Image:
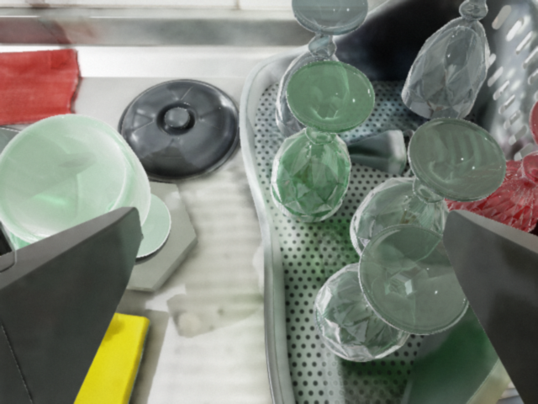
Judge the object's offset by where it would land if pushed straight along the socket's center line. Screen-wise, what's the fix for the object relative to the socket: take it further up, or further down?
Take it further down on the screen.

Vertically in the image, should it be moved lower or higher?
Lower

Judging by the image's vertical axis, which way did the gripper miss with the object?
Up

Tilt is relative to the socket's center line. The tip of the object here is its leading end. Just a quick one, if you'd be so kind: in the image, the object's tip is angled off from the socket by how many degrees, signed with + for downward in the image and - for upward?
-11°

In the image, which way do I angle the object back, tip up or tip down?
Tip down

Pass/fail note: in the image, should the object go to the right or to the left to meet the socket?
To the left

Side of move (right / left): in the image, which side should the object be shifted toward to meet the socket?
Left

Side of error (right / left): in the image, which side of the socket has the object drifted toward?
Right
